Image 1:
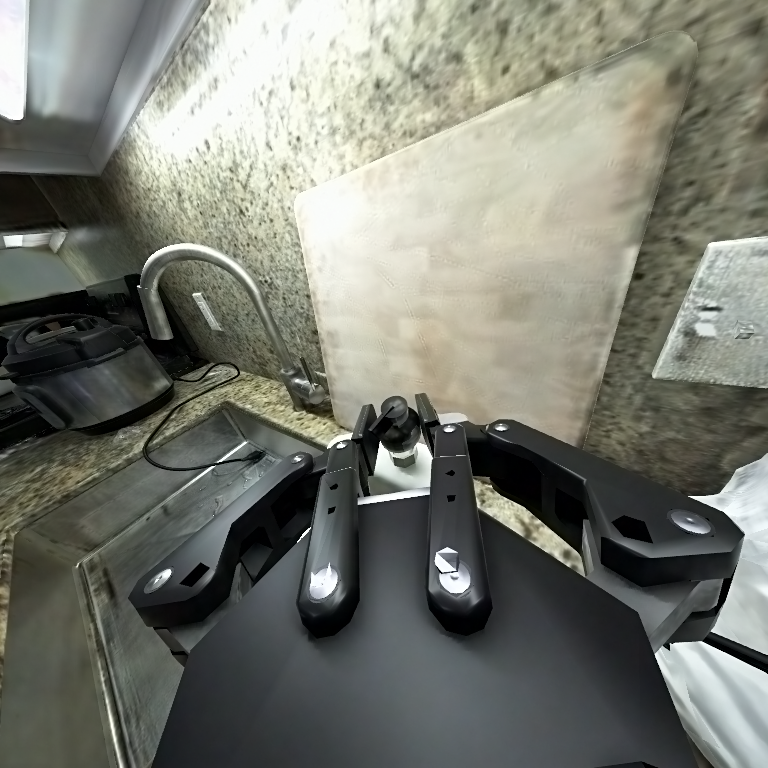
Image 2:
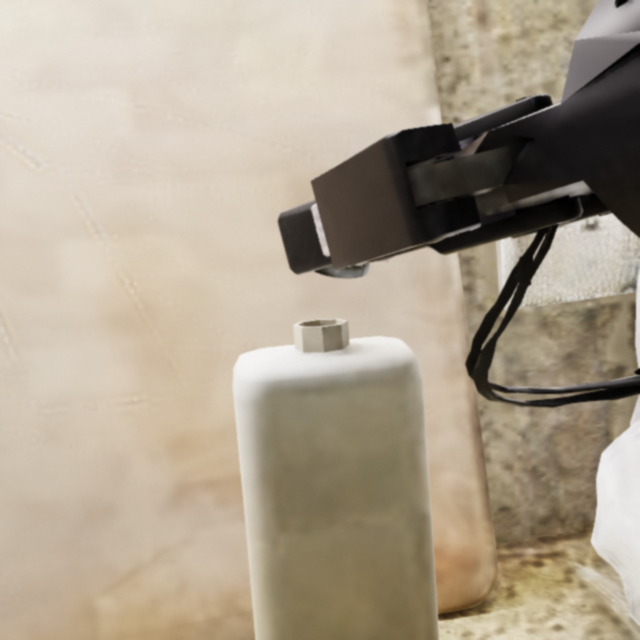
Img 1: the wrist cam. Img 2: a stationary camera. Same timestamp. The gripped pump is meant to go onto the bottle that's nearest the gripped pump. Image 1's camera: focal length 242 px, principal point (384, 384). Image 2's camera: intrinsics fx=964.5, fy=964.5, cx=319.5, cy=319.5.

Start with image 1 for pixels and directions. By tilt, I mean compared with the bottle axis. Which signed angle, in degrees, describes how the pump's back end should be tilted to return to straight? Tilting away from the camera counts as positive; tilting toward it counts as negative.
+18°

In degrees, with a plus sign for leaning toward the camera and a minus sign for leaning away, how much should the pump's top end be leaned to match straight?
-18°

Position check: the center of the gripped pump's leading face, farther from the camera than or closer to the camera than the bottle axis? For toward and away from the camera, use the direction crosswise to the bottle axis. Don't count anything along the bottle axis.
closer

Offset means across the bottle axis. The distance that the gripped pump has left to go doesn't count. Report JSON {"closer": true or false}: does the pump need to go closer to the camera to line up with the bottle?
{"closer": false}
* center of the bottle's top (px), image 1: (402, 447)
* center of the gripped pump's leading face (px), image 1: (400, 434)
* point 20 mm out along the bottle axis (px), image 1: (398, 425)
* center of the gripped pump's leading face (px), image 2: (336, 266)
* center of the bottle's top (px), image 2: (320, 323)
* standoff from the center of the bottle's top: 20.5 mm
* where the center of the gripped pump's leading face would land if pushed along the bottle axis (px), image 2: (340, 323)
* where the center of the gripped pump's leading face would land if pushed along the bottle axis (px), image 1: (404, 457)

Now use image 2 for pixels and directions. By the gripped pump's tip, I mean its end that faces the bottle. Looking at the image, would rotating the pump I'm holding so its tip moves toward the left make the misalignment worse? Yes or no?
Yes

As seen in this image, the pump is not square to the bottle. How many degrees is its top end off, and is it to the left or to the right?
13 degrees, to the right

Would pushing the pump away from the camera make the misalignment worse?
No

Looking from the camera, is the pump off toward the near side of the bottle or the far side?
Near side
